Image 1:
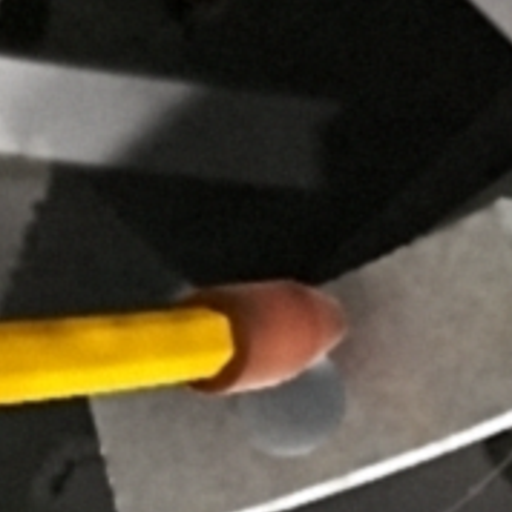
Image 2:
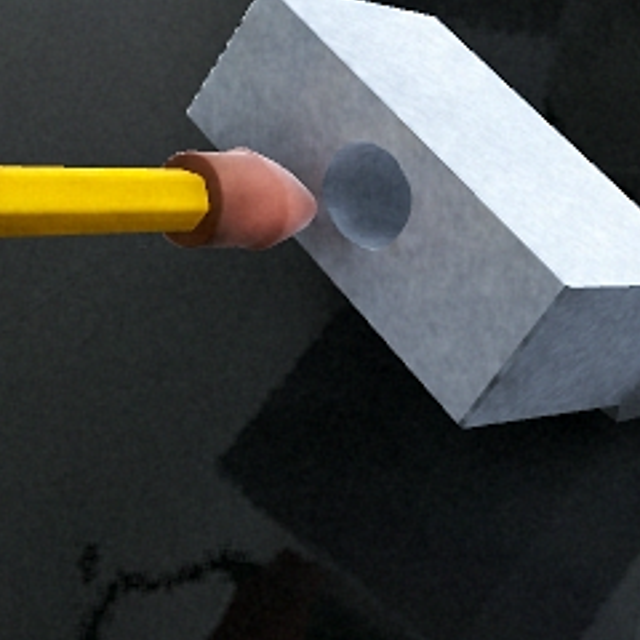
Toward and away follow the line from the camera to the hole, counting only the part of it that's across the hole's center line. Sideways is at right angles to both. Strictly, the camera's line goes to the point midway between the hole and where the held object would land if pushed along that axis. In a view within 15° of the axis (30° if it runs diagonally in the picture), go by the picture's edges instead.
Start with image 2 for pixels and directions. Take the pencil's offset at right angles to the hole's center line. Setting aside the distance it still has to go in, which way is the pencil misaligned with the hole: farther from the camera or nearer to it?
Farther
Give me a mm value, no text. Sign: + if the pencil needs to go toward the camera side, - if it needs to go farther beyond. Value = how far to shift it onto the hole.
10.5
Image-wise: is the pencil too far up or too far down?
Too far down
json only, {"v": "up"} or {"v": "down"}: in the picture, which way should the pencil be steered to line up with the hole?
{"v": "up"}
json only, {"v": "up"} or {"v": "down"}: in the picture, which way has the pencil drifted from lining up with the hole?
{"v": "down"}
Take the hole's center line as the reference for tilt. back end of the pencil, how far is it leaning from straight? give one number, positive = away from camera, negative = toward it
-4°
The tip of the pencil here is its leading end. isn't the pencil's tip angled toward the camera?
no
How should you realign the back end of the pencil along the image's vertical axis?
Tilt it up
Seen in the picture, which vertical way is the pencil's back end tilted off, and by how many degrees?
Down, 2°
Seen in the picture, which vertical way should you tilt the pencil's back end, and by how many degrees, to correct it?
Up, 2°
